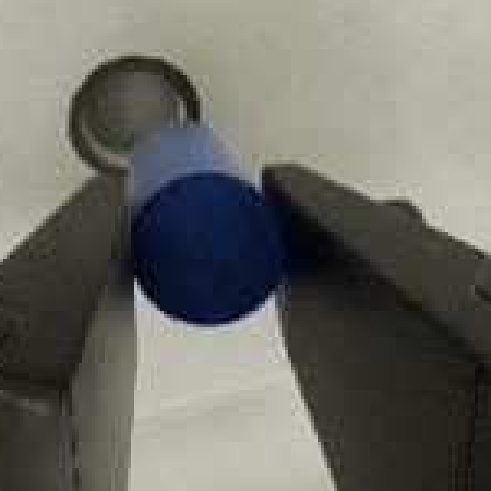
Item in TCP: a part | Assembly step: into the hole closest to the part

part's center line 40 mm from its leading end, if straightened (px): (222, 286)
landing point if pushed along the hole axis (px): (172, 151)
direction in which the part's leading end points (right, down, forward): [0.02, -0.09, 1.00]
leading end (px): (178, 170)

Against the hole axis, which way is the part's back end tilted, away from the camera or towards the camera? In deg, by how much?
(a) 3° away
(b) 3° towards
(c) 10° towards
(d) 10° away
c

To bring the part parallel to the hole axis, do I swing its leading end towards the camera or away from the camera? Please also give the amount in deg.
towards, 10°
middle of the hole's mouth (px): (134, 121)
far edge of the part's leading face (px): (194, 218)
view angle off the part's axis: 10°
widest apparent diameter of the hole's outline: 104 px
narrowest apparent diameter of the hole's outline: 98 px

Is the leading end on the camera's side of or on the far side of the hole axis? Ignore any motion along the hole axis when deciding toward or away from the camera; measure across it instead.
far side
